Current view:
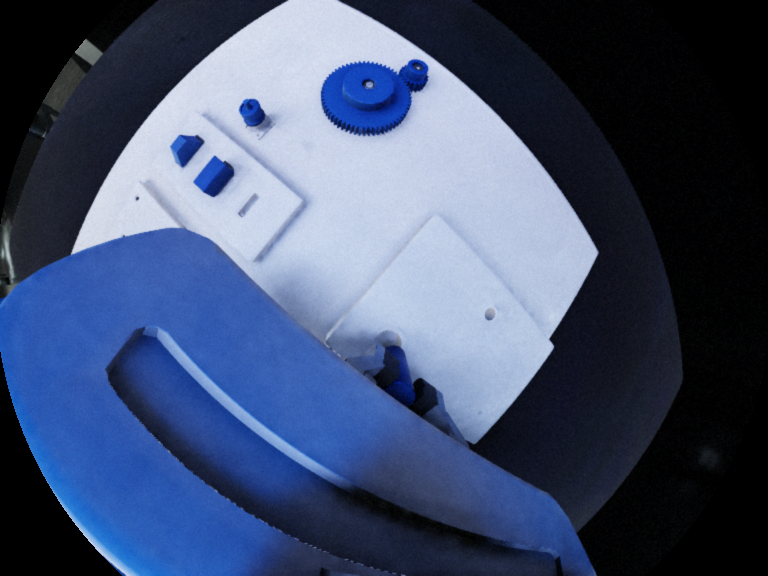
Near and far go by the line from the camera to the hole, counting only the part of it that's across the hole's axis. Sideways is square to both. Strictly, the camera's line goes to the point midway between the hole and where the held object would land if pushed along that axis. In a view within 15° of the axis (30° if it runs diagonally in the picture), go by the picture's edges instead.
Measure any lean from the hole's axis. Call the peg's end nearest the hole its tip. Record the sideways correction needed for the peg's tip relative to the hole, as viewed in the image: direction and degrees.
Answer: Left, 9°
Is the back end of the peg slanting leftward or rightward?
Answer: It slants leftward.
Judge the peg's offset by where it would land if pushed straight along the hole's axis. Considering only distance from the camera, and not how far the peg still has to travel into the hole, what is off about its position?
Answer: It is too far from the camera
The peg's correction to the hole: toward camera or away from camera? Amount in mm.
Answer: Toward camera, 8.3 mm.
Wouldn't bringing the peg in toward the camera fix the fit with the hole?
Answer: Yes
